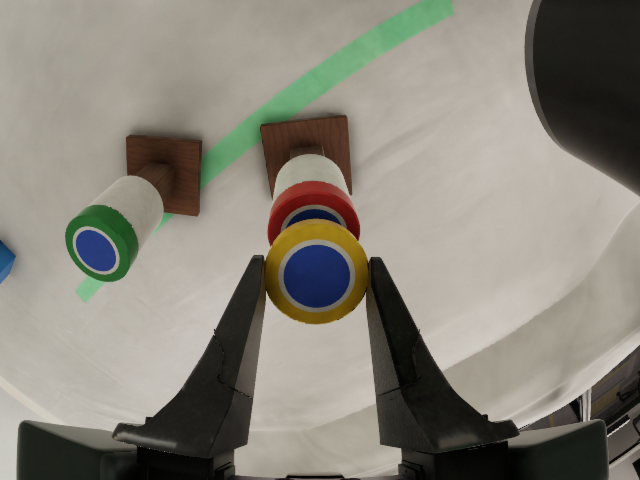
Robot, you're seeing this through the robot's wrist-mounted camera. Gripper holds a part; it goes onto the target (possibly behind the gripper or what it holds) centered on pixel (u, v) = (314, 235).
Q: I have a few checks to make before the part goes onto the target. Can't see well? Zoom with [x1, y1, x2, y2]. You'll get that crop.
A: [180, 150, 360, 330]
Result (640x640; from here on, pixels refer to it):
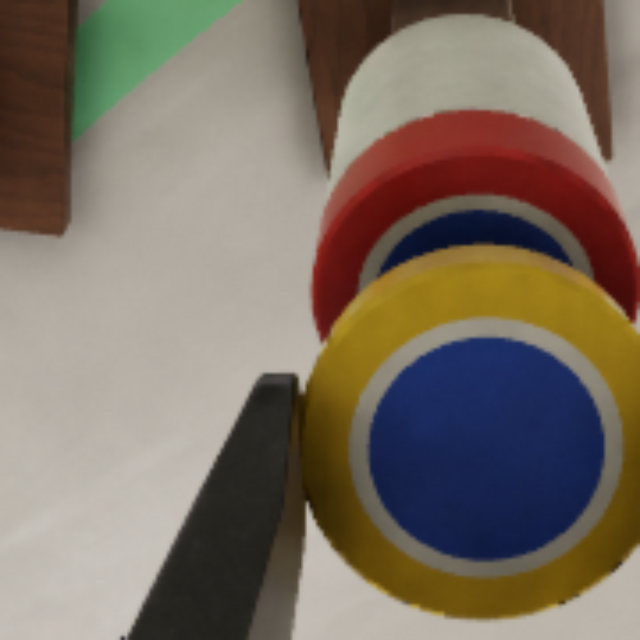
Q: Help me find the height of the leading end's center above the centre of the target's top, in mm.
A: 12.8 mm
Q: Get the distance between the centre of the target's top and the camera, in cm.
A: 14.3 cm
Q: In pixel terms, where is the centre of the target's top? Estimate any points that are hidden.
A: (477, 302)
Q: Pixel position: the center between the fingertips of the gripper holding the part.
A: (486, 401)
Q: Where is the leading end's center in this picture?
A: (482, 416)
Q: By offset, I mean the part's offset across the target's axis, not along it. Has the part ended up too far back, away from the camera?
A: Yes
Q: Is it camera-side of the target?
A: No.
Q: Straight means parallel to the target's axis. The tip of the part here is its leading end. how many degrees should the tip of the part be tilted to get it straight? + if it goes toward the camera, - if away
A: +19°
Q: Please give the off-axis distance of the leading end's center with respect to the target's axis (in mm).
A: 7.7 mm
